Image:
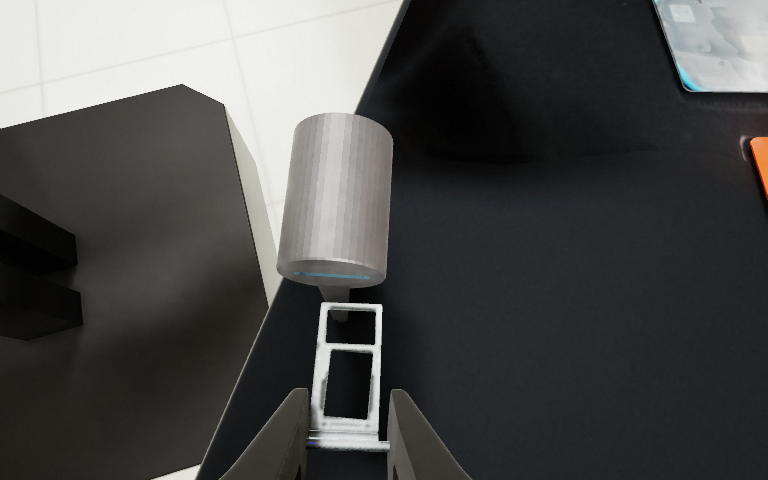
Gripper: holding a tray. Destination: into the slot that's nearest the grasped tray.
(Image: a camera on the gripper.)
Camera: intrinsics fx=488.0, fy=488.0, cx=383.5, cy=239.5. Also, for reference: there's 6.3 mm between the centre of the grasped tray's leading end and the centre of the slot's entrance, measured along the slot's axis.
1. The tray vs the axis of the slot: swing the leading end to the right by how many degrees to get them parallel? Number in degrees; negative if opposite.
1
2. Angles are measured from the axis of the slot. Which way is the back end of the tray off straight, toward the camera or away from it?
Toward the camera, by 8°.
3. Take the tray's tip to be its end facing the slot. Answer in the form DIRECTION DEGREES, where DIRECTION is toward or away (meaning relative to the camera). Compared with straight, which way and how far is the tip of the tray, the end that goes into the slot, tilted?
away 8
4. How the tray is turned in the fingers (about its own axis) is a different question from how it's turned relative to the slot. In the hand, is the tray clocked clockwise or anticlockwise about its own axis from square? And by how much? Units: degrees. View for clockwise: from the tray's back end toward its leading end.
0 degrees
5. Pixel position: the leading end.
(351, 303)
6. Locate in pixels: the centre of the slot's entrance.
(331, 275)
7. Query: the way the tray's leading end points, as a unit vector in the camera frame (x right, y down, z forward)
[0.02, -0.89, 0.45]
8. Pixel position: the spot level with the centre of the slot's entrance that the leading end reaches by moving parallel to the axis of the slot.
(353, 278)
